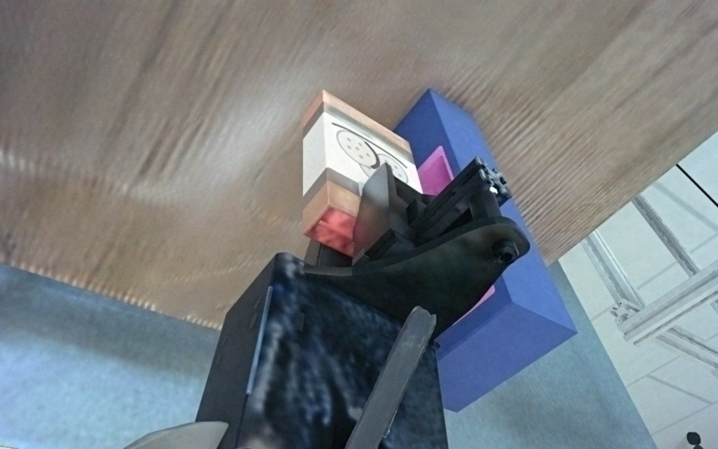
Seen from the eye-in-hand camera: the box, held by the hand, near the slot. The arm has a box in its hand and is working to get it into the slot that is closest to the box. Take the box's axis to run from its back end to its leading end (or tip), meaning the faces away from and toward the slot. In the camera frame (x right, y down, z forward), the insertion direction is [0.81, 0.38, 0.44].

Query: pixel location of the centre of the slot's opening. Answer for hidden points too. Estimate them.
[445, 223]
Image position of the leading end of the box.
[411, 205]
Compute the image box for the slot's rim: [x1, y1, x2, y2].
[415, 153, 487, 310]
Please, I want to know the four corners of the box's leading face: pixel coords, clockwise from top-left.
[409, 140], [442, 260], [413, 286], [387, 164]
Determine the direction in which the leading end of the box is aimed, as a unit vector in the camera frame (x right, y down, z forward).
[0.80, 0.40, 0.44]
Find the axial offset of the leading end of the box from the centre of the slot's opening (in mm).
20.8 mm
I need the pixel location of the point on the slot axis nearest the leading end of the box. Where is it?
[408, 203]
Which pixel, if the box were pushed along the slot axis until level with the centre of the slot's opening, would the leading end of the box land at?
[448, 224]
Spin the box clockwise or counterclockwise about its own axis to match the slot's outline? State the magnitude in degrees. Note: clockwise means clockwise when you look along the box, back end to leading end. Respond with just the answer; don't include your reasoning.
clockwise, 0.3 deg
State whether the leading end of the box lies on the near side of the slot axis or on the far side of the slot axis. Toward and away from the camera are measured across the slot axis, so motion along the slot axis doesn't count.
near side
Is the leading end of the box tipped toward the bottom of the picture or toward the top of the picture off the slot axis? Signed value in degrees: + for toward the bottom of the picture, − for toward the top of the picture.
0.9
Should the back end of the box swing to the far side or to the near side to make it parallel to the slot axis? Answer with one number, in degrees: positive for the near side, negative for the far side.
0.3
